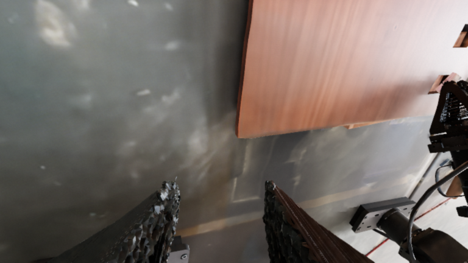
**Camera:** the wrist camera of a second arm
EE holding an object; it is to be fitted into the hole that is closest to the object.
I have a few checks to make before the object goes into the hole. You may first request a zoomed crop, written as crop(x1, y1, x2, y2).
crop(368, 30, 468, 130)
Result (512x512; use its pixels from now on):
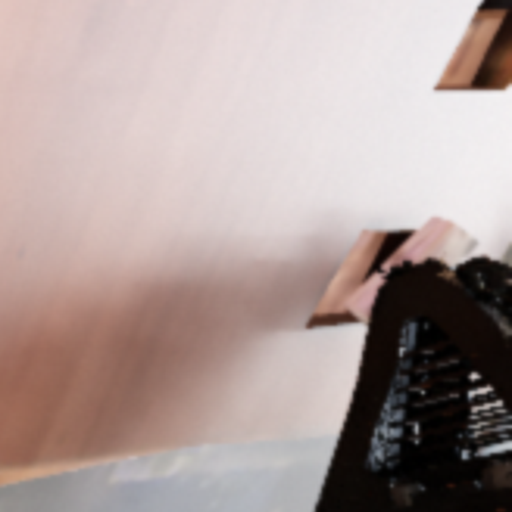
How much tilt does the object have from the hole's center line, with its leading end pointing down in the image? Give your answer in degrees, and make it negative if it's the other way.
-7.4
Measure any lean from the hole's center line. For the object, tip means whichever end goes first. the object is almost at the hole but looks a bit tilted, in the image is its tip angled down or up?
its tip is angled up.
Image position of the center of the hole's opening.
[367, 277]
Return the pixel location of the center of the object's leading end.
[399, 270]
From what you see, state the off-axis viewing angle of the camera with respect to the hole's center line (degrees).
65.2
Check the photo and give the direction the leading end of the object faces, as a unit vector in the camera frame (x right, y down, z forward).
[-0.31, -0.58, 0.75]
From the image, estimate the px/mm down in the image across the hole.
3.7
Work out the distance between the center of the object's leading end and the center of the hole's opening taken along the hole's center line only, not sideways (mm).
6.8
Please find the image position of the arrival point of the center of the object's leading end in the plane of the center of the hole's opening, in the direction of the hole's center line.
[374, 263]
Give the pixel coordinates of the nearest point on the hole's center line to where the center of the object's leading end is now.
[391, 284]
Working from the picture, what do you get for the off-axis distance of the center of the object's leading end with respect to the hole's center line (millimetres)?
4.5
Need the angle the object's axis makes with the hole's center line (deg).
7.4
